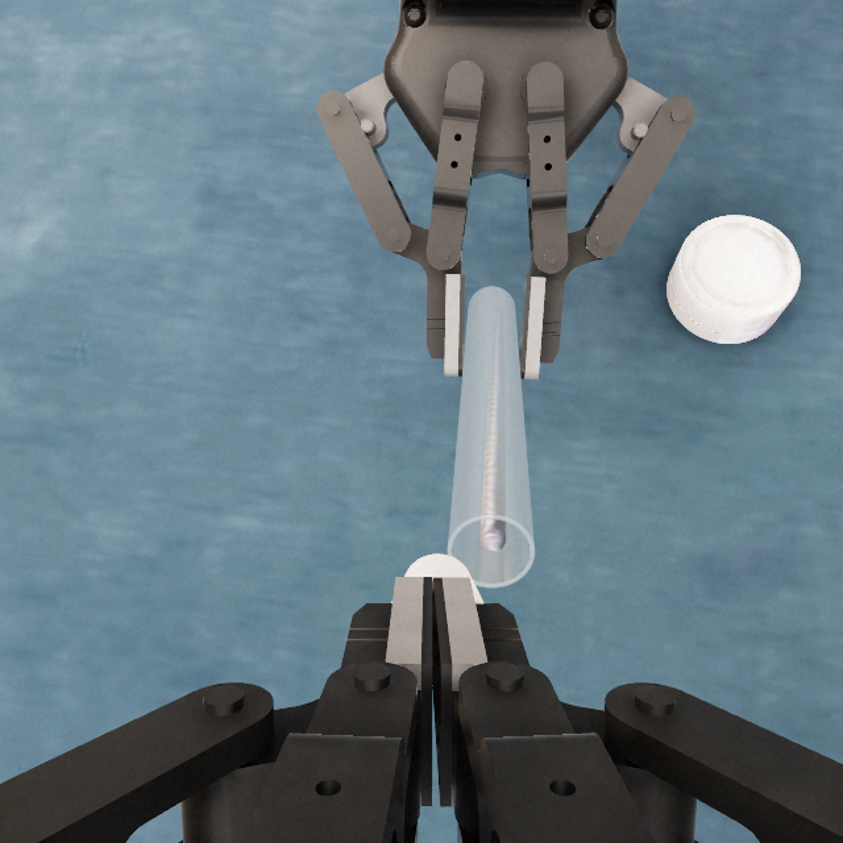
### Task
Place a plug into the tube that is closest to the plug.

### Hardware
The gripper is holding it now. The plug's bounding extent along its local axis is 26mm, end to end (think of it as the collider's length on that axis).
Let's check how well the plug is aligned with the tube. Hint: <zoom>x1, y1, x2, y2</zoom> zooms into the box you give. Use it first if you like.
<zoom>270, 390, 590, 710</zoom>
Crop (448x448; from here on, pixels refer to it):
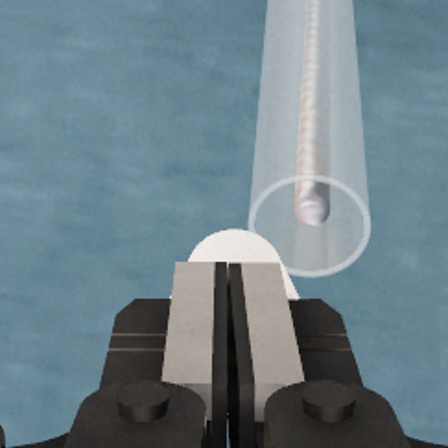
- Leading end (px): (234, 274)
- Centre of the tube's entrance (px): (309, 228)
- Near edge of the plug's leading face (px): (235, 227)
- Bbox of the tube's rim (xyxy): [255, 182, 362, 273]
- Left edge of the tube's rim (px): (254, 225)
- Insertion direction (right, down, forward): [0.07, -0.42, 0.90]
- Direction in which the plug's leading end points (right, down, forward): [0.02, -0.16, 0.99]
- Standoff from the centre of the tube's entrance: 20 mm
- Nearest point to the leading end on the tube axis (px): (309, 301)
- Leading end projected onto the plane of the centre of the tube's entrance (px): (241, 203)
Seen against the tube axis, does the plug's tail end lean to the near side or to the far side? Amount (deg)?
Near side, 16 deg
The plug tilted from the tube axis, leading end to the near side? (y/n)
No
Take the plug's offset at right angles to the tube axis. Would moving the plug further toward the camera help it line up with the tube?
No
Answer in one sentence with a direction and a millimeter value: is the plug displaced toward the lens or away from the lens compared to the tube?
It is displaced 4 mm toward the lens.
